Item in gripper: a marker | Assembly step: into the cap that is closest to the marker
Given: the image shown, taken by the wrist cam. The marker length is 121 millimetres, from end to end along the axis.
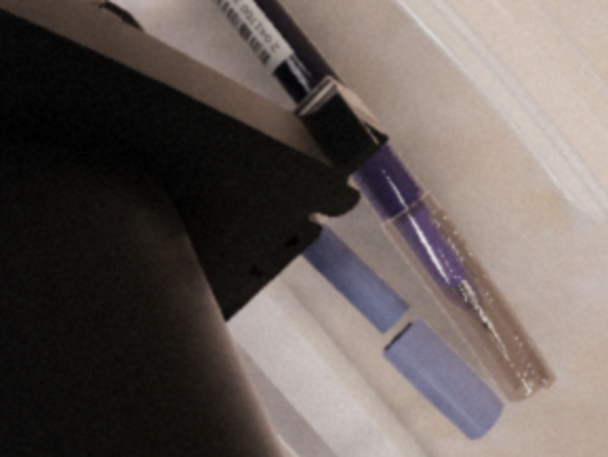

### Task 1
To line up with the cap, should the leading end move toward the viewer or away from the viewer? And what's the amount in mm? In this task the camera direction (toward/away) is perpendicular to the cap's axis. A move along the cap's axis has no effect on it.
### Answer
Unclear from this view: probably between 22.0 mm toward and 6.0 mm away. A closer look or another angle would help.
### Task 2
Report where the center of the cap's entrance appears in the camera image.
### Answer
(398, 336)
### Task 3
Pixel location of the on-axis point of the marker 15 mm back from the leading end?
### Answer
(349, 274)
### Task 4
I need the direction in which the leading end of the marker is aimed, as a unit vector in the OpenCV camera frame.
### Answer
[0.71, 0.69, -0.10]
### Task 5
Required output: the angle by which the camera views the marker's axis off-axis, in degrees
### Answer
86
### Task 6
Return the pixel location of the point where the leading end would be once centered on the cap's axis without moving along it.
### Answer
(389, 327)
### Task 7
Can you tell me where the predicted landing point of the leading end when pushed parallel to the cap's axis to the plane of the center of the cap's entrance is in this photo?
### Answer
(405, 329)
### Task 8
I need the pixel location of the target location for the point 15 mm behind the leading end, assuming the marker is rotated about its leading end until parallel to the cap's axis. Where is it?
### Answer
(349, 274)
